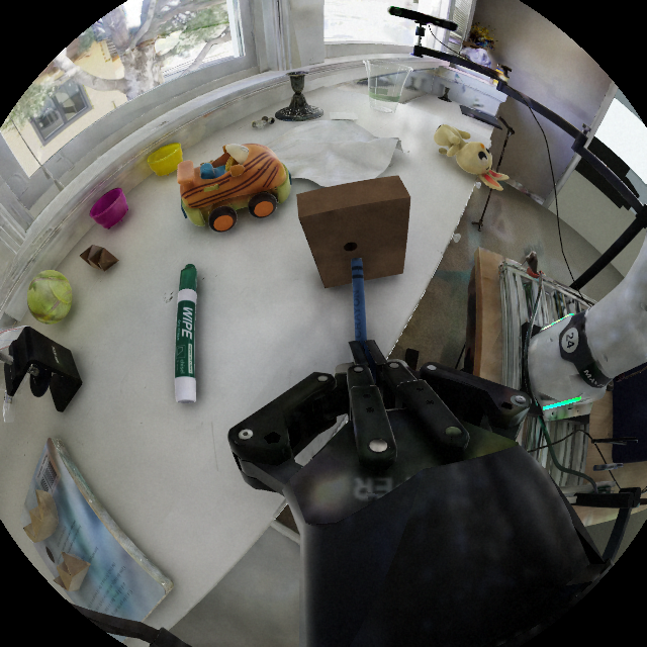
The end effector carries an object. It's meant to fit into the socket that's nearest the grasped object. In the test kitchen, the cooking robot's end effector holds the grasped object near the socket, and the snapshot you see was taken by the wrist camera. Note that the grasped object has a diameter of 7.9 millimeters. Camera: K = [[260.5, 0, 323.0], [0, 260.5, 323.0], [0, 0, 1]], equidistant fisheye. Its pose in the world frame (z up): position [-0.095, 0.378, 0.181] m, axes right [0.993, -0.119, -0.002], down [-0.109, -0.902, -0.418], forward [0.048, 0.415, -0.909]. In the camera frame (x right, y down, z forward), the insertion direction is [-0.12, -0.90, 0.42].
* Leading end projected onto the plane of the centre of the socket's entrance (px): (355, 253)
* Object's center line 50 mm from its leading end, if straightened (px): (371, 325)

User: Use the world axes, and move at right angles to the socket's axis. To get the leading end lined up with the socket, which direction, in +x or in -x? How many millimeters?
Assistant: -x, 4 mm
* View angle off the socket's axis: 50°

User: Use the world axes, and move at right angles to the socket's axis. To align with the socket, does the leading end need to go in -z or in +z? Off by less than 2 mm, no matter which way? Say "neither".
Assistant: +z

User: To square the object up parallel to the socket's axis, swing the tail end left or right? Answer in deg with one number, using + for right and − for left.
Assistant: 9
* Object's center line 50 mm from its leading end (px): (360, 332)
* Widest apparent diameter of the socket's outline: 14 px
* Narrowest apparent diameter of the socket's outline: 9 px
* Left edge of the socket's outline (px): (343, 248)
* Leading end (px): (356, 258)

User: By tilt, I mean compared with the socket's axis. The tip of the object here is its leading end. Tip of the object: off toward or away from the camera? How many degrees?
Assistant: Toward, 21°

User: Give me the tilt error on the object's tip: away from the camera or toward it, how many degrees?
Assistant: Toward the camera, 21°
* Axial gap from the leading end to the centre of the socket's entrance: 5 mm

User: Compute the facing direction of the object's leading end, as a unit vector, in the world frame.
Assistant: [0.07, 0.92, 0.38]
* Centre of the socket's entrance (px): (350, 246)

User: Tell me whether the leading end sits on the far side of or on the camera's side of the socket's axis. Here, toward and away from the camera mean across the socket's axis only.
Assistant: Far side

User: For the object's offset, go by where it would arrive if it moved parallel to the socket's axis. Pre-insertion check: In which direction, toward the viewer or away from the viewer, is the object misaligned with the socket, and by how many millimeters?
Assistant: Away from the viewer, 8 mm

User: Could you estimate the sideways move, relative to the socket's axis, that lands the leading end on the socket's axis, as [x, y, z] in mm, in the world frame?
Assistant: [-3.7, 0.0, 7.2]
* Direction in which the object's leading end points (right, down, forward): [-0.04, -1.00, 0.04]
